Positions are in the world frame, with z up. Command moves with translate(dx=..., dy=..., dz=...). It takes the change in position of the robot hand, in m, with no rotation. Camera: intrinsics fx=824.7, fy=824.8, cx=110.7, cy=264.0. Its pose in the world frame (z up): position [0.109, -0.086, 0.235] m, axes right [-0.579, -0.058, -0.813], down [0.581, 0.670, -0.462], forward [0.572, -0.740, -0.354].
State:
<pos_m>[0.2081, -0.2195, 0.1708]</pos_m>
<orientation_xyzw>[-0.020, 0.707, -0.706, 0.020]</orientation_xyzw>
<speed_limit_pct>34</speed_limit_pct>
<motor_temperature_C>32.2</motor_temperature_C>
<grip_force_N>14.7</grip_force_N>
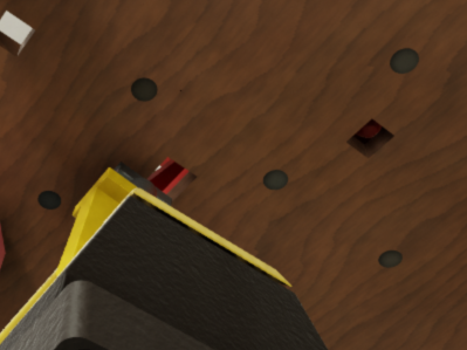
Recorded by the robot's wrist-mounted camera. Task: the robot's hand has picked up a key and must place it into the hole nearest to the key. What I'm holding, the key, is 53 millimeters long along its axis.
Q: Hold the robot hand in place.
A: translate(dx=0.0000, dy=0.0000, dz=0.0000)
